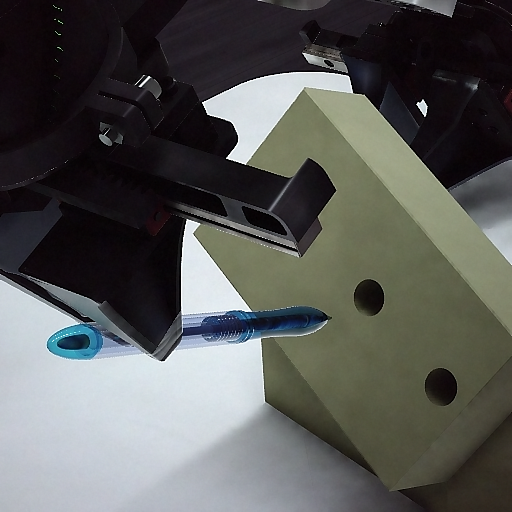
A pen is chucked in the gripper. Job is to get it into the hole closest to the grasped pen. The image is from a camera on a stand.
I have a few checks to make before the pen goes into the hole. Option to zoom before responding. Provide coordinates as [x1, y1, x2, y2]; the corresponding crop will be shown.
[270, 240, 420, 390]
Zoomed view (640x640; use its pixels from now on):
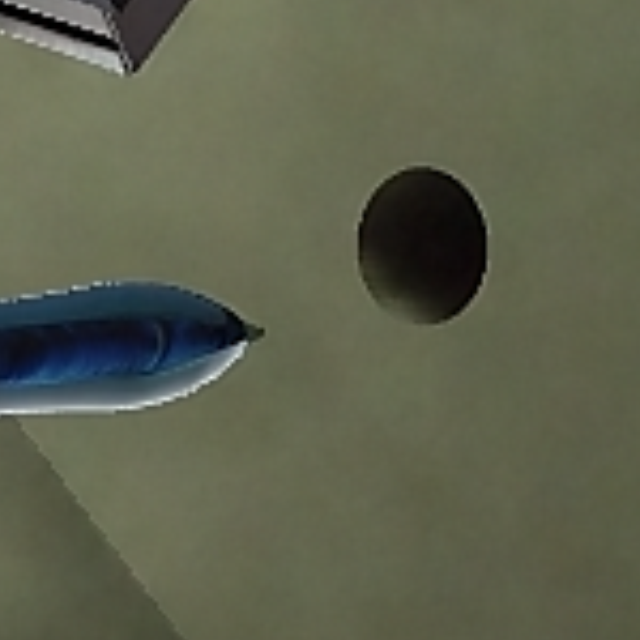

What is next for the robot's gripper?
Tilt the pen's rear end 3° away from the camera, pivoting on its leading end. Shift the pen 6.4 mm up in the image and 2.4 mm toward the camera. Then guide it straight in.
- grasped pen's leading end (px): (262, 332)
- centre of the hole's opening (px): (422, 246)
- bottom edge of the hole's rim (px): (424, 326)
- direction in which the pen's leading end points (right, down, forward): [0.58, -0.02, 0.81]

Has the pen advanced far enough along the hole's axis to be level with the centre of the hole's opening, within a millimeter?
no
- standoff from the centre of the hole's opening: 18.8 mm
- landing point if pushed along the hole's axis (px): (400, 326)
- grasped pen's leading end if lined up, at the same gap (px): (285, 250)
